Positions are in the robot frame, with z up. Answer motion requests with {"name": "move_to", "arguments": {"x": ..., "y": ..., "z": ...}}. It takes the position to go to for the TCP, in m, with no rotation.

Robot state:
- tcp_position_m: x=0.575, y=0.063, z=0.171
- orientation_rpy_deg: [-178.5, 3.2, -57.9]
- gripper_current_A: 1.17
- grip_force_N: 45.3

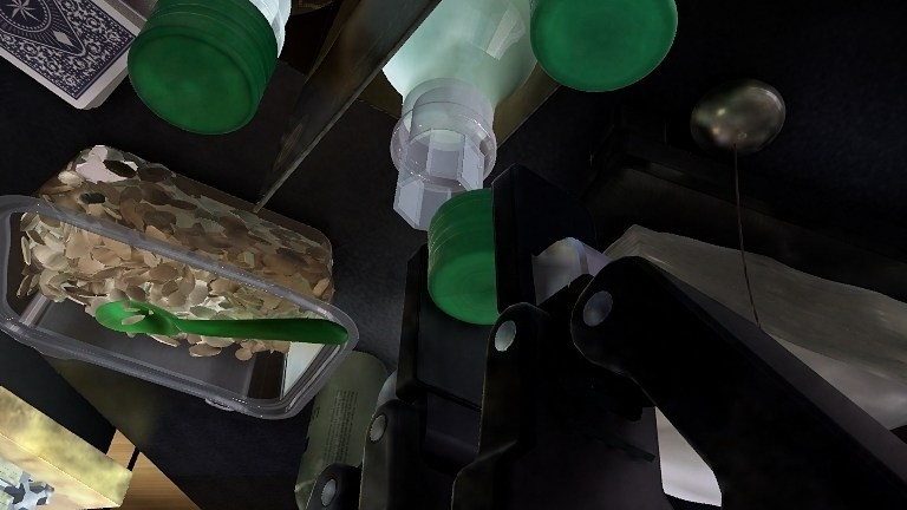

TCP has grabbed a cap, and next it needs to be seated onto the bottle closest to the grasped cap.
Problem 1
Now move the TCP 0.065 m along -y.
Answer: {"name": "move_to", "arguments": {"x": 0.575, "y": -0.002, "z": 0.171}}

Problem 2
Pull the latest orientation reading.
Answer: [-178.5, 3.2, -57.9]
